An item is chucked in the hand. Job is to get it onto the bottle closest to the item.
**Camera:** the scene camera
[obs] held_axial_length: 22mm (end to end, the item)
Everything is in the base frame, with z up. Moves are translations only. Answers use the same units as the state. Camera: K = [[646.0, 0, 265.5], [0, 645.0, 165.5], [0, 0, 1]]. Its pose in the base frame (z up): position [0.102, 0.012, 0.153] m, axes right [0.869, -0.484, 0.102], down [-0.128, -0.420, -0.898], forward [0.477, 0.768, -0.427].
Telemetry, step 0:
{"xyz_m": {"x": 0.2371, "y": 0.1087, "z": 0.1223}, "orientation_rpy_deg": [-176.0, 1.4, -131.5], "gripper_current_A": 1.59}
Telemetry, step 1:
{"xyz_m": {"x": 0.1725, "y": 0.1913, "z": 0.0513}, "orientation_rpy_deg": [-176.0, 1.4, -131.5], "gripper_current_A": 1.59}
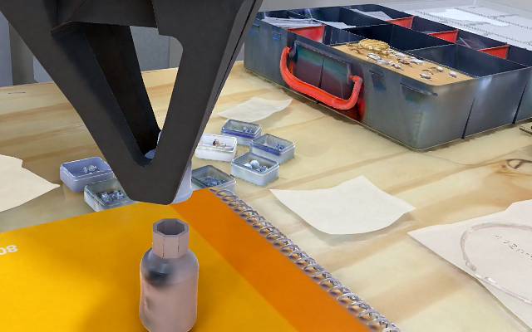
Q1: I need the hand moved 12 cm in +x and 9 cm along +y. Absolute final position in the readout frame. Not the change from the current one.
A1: {"x": 0.2925, "y": 0.2813, "z": 0.0513}
